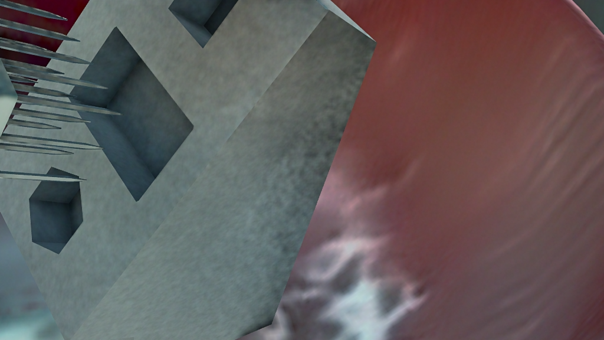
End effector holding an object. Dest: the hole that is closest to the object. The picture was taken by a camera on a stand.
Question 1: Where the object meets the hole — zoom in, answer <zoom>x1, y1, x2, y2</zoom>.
<zoom>0, 0, 320, 320</zoom>
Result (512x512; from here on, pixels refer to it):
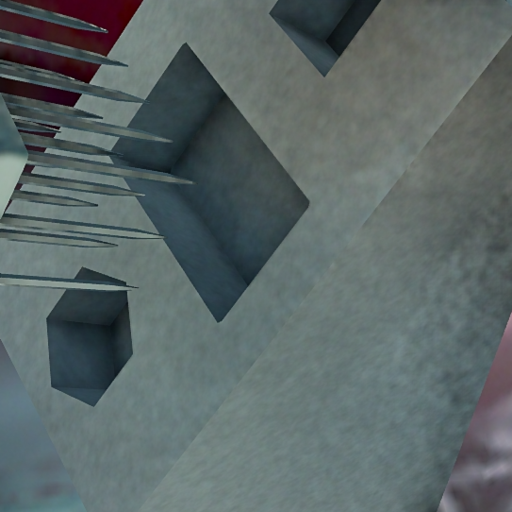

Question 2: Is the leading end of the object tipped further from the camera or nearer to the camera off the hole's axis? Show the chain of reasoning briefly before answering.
Leading end at (122, 155)
10 mm back along its center line: (70, 146)
If it were straight, that would be at (75, 142)
The difference has a component of 4.8 px further from the camera
At about 3.43 px/mm, that's 4.8 / 3.43 = 1.4 mm
Its rear end leans asin(1.4 / 10) = 8° that way, so its leading end points nearer to the camera
So: Nearer

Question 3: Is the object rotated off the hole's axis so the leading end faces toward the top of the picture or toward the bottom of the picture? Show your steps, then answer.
Leading end at (122, 155)
10 mm back along its center line: (70, 146)
If it were straight, that would be at (75, 142)
The difference has a component of 5.6 px toward the bottom of the picture
At about 5.71 px/mm, that's 5.6 / 5.71 = 1.0 mm
Its rear end leans asin(1.0 / 10) = 6° that way, so its leading end points toward the top of the picture
So: Up

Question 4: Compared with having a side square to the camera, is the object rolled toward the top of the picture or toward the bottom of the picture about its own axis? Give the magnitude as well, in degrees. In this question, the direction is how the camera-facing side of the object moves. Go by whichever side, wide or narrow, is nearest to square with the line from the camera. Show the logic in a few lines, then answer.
Across its leading end, its midline runs from (97, 206) to (150, 101)
Square to the camera, that would run from (112, 221) to (132, 88)
So it's rolled about 33° toward the bottom of the picture
So: Down, 33°

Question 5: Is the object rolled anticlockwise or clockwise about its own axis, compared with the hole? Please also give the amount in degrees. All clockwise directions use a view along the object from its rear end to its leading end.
Clockwise, 1°
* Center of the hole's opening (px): (201, 177)
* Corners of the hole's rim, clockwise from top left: (185, 40), (311, 203), (218, 324), (107, 154)
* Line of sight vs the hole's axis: 50°
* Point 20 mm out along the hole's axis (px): (117, 153)
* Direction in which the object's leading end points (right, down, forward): [0.67, 0.07, 0.74]
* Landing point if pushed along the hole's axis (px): (202, 177)
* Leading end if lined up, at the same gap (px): (122, 154)
